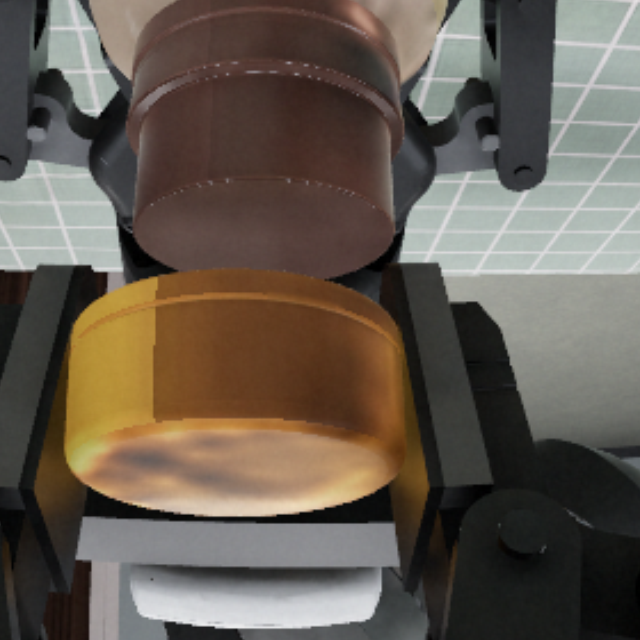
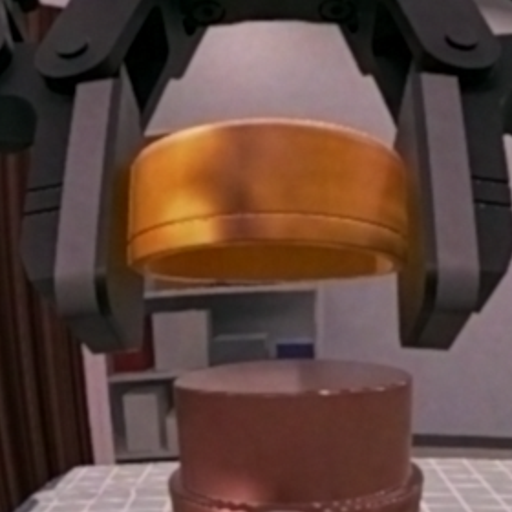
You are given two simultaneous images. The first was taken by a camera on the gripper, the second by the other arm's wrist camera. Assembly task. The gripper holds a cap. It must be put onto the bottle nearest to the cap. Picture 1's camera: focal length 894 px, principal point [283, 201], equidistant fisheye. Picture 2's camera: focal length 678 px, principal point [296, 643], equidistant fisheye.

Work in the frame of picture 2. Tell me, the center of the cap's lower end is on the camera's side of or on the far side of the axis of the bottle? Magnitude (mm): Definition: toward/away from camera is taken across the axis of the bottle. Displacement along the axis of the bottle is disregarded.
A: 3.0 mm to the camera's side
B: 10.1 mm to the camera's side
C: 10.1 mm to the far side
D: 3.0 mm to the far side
D

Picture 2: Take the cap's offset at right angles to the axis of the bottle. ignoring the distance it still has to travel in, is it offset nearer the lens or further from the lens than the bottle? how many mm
further from the lens, 3.0 mm

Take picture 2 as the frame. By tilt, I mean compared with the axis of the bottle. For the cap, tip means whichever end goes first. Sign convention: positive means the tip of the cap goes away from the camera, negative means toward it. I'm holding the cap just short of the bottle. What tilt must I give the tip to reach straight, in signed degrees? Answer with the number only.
8

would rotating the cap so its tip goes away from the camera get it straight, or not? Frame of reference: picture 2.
yes

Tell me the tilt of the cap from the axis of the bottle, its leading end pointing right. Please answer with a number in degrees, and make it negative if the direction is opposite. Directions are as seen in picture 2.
-1

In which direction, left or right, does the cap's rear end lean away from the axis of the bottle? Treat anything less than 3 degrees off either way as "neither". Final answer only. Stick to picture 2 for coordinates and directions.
neither

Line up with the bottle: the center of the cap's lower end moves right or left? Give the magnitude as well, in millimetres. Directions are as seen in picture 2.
3.2 mm right

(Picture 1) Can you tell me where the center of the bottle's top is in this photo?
[263, 240]

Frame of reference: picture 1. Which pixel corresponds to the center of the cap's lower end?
[235, 348]

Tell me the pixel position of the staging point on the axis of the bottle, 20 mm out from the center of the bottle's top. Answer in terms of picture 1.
[262, 388]

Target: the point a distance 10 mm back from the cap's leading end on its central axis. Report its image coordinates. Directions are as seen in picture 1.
[235, 425]

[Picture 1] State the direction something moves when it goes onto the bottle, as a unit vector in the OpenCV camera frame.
[0.00, -0.89, 0.45]

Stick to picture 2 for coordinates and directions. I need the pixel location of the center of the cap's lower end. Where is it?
[268, 265]

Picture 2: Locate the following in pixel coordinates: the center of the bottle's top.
[292, 371]

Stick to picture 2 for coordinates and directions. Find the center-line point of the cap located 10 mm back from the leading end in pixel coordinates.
[268, 201]

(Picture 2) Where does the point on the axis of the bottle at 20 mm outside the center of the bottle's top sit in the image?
[290, 235]

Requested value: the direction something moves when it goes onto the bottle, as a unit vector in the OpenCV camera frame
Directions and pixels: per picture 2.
[0.01, 0.86, 0.51]

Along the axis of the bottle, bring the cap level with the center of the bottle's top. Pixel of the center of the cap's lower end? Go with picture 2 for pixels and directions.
[270, 369]

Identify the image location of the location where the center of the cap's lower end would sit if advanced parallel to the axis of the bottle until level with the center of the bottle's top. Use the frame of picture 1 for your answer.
[237, 230]

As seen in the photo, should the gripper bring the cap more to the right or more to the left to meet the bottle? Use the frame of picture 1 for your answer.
It should bring it more to the right.

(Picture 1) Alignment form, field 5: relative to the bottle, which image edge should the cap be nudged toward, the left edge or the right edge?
Right edge
